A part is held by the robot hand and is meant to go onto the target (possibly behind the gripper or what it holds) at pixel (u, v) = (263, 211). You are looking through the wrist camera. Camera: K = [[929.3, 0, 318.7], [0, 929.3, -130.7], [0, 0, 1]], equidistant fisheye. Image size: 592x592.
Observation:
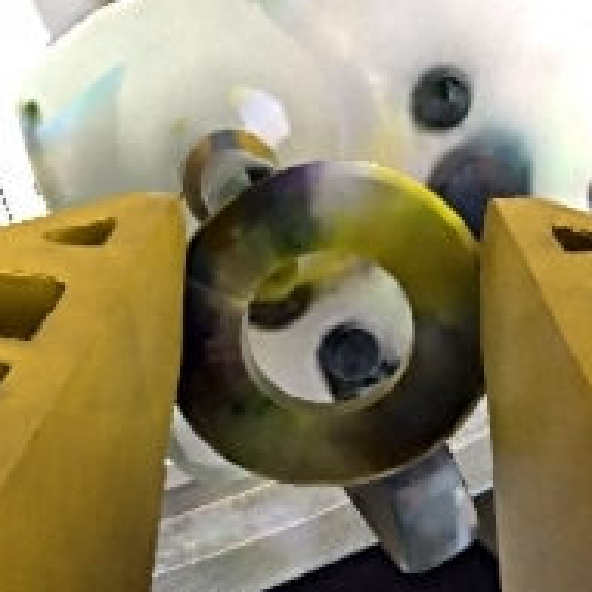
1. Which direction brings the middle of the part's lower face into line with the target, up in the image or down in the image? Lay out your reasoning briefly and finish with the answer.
Leading end at (326, 323), target at (263, 211)
Gap along the axis ≈ 16.3 mm
Pushed straight on, it lands at (293, 288)
Its miss has a component of 78.1 px down in the image
Scale that way ≈ 7.71 px/mm
Offset = 78.1 / 7.71 = 10.1 mm
=> Up

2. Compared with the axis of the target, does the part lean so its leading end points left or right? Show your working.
Leading end at (326, 323)
10 mm back along its center line: (323, 345)
If it were straight, that would be at (351, 349)
The difference has a component of 26.8 px left
At about 9.93 px/mm, that's 26.8 / 9.93 = 2.7 mm
Its rear end leans asin(2.7 / 10) = 16° that way, so its leading end points right
=> Right

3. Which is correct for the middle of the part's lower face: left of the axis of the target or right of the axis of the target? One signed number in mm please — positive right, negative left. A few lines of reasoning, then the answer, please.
Leading end at (326, 323), target at (263, 211)
Gap along the axis ≈ 16.3 mm
Pushed straight on, it lands at (293, 288)
Its miss has a component of 29.7 px right
Scale that way ≈ 7.94 px/mm
Offset = 29.7 / 7.94 = 3.7 mm
=> 3.7
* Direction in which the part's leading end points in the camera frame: [0.03, 0.26, 0.97]
